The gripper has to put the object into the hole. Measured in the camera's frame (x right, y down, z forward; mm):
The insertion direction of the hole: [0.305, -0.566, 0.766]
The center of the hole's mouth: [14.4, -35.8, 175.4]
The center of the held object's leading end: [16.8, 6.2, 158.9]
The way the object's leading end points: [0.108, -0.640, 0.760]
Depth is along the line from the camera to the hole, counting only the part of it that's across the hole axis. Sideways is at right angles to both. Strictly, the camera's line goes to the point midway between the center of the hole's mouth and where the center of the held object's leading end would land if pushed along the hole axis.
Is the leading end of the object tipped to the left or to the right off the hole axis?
Left
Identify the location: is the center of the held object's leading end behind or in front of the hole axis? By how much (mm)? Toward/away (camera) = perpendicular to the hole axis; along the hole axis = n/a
Behind, 18.4 mm
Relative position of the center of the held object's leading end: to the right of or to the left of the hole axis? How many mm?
Right, 20.8 mm
